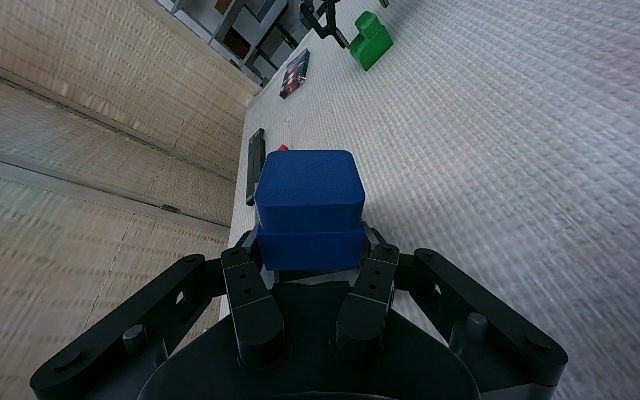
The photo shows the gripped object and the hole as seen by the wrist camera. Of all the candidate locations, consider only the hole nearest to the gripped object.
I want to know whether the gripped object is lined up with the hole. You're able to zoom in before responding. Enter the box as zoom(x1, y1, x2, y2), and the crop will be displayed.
zoom(230, 140, 420, 330)
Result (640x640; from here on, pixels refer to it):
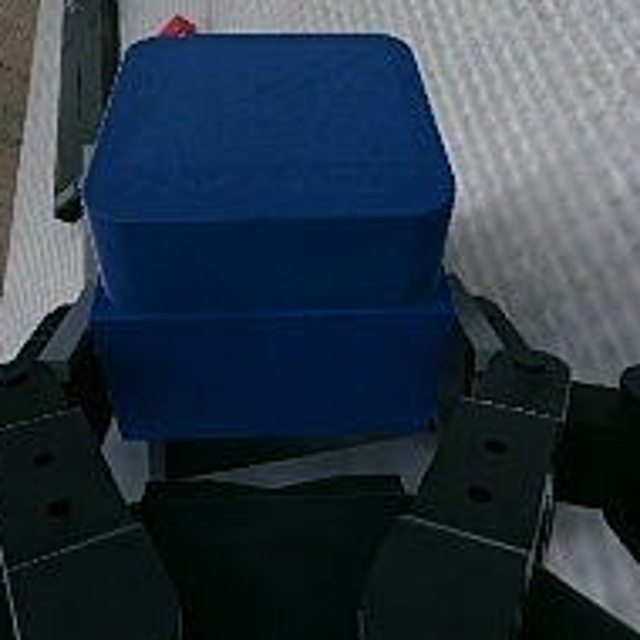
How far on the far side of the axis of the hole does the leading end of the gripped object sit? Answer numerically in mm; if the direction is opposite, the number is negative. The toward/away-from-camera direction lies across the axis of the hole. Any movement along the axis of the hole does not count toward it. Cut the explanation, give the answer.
-0.9
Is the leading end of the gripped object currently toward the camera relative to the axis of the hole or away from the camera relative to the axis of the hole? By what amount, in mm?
toward, 0.9 mm
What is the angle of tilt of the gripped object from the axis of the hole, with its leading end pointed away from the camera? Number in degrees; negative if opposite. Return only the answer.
-9
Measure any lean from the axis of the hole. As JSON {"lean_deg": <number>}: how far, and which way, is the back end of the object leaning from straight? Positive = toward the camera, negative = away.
{"lean_deg": -9}
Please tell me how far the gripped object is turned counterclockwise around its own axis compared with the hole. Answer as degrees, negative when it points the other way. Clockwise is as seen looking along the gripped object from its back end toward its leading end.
-9
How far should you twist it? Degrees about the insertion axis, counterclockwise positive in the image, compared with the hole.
+9
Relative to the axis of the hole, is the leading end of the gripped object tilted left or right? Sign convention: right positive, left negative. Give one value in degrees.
0
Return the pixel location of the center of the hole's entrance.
(273, 331)
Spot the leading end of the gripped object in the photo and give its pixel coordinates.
(275, 317)
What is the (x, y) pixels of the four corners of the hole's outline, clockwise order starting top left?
(136, 247), (366, 214), (437, 431), (150, 485)
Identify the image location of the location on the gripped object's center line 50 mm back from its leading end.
(270, 146)
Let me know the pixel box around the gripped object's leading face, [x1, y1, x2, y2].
[121, 225, 429, 441]
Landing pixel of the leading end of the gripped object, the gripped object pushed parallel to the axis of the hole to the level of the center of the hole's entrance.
(275, 334)
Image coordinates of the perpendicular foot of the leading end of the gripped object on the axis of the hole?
(273, 314)
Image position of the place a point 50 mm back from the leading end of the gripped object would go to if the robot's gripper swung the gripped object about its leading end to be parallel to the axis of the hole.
(272, 175)
